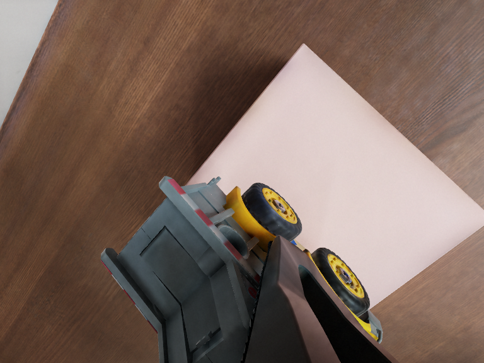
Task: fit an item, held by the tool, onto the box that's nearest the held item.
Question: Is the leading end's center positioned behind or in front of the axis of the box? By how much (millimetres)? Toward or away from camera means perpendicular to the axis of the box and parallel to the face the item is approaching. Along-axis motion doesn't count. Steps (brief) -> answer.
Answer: Leading end at (273, 266), box at (306, 220)
Gap along the axis ≈ 76.0 mm
Pushed straight on, it lands at (280, 214)
Its miss has a component of 5.7 px toward the viewer
Scale that way ≈ 1.19 px/mm
Offset = 5.7 / 1.19 = 4.8 mm
So: In front, 4.8 mm
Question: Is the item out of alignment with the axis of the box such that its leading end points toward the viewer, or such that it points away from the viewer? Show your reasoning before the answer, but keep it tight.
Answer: Leading end at (273, 266)
50 mm back along its center line: (241, 315)
If it were straight, that would be at (265, 338)
The difference has a component of 17.6 px toward the viewer
At about 2.23 px/mm, that's 17.6 / 2.23 = 7.9 mm
Its rear end leans asin(7.9 / 50) = 9° that way, so its leading end points away from the viewer
So: Away
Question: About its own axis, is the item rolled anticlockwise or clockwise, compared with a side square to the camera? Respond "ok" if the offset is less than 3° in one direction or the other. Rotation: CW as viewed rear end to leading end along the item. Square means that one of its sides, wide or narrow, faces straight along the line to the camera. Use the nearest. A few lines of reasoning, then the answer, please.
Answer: Across its leading end, its midline runs from (239, 228) to (310, 307)
Square to the camera, that would run from (232, 236) to (318, 298)
So it's rolled about 14° clockwise
So: Clockwise
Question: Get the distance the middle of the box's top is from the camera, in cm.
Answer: 23.4 cm
